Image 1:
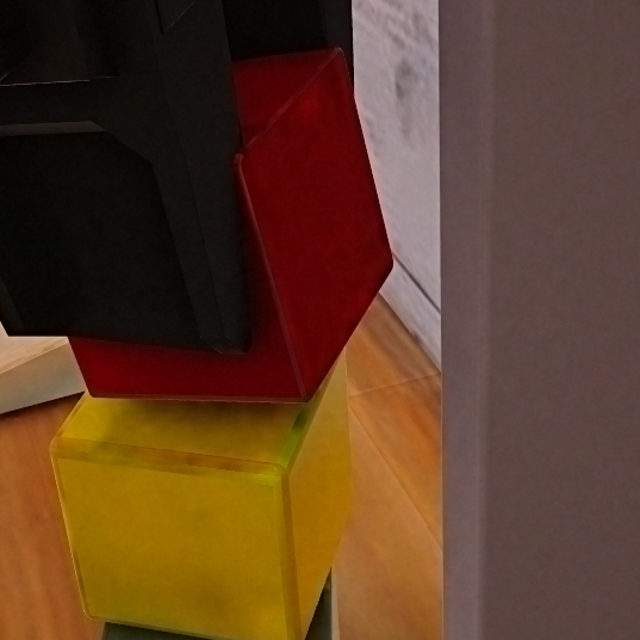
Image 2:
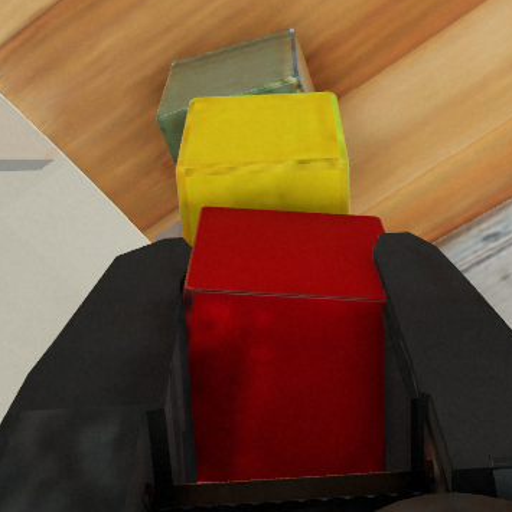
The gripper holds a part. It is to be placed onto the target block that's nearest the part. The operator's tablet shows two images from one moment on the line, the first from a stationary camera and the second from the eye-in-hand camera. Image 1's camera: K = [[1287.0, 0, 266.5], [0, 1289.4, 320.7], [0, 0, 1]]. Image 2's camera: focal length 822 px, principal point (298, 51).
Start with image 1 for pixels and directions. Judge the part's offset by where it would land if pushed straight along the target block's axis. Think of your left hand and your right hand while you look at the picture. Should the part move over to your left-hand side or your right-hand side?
It should move over to the left-hand side.
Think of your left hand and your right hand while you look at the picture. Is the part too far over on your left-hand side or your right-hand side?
It's too far over on the right-hand side.
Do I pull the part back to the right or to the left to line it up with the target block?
left
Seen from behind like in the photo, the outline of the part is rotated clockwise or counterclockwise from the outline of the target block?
clockwise
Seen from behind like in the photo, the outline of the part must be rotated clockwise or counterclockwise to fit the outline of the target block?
counterclockwise
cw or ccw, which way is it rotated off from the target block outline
cw
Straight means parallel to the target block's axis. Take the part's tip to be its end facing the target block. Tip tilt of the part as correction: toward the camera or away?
As correction, the tip should be tilted 4.3° away from the camera.
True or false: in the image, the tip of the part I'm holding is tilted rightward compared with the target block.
True
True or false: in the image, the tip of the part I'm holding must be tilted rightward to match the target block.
False
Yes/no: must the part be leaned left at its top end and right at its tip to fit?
no
